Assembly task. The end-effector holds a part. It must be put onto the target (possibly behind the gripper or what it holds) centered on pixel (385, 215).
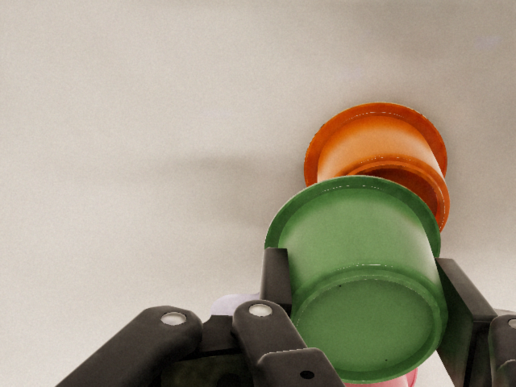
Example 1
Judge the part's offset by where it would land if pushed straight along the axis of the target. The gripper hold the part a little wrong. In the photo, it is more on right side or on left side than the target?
Left side
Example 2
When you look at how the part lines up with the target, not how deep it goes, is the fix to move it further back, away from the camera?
No
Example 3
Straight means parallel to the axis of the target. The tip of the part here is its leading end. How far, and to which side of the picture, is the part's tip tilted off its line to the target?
2° to the left
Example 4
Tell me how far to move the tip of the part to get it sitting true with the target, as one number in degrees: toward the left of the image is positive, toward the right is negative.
-2°
